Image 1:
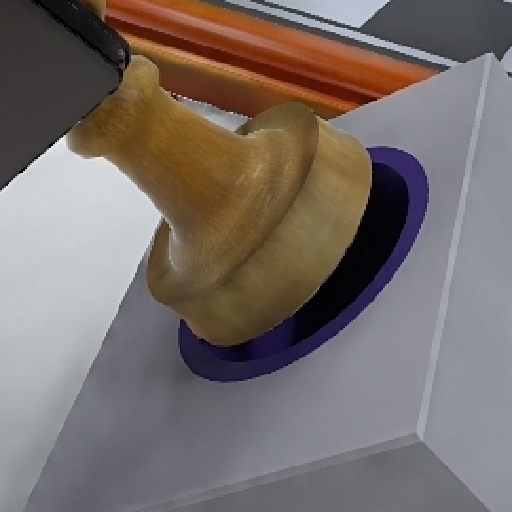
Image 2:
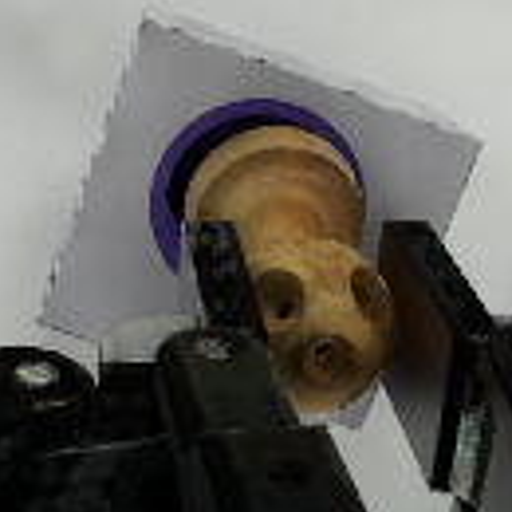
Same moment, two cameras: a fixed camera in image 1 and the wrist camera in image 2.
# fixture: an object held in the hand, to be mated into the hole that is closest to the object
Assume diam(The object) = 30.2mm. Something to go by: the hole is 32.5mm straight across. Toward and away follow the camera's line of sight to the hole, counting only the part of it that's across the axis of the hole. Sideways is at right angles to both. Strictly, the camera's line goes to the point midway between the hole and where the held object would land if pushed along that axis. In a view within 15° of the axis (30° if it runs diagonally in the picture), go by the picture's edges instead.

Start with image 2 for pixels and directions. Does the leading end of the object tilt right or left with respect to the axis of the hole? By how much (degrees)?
2.8 degrees left

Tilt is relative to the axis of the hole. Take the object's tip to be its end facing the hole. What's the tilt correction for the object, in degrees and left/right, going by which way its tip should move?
2.8° right

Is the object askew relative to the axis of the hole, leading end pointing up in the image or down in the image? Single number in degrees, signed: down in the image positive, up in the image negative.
-8.6

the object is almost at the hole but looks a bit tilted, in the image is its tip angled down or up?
its tip is angled up.

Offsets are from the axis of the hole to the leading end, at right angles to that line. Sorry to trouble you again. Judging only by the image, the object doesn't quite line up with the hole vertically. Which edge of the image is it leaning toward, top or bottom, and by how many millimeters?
Top, 0.7 mm
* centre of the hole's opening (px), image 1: [300, 255]
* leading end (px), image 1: [285, 240]
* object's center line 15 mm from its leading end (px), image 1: [193, 171]
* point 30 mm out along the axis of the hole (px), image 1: [142, 85]
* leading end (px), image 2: [271, 208]
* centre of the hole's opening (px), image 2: [258, 206]
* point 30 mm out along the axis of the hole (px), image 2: [274, 253]
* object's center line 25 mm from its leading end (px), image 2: [293, 270]
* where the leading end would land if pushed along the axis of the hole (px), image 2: [269, 202]
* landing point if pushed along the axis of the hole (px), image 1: [305, 262]
